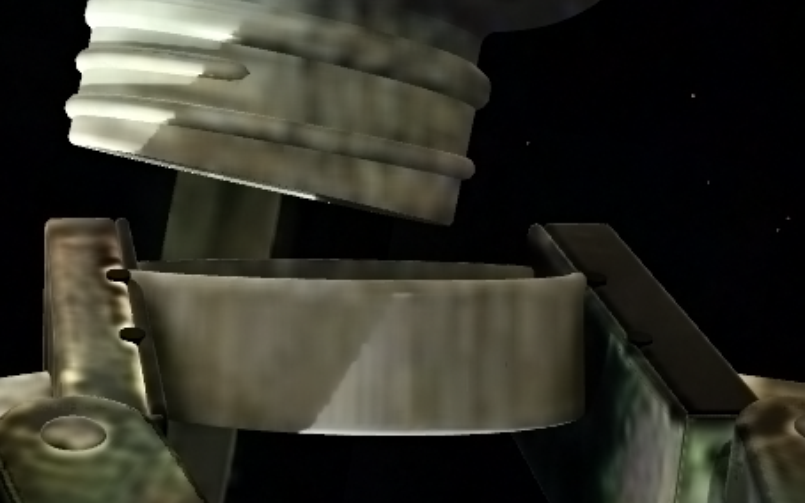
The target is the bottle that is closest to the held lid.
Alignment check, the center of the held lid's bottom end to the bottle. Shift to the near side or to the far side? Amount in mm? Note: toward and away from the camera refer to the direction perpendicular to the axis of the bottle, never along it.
Can't tell exactly from this view: somewhere between 3.0 mm to the far side and 23.0 mm to the far side. A closer look or another angle would help.

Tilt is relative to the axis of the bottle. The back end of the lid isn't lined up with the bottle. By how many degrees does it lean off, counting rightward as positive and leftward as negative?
+11.9°

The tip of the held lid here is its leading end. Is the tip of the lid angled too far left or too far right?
Too far left

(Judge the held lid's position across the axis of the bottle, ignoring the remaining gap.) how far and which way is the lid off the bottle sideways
8.7 mm right

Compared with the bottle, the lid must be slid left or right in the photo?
Left
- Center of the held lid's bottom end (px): [343, 268]
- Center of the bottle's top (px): [257, 184]
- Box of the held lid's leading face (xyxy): [110, 258, 585, 281]
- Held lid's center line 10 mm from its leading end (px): [344, 387]
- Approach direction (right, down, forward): [0.22, -0.97, 0.09]
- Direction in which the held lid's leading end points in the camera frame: [0.01, -1.00, 0.10]
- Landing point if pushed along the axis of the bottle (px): [356, 204]
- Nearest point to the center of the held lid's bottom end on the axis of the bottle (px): [244, 245]
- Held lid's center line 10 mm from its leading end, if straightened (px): [319, 384]
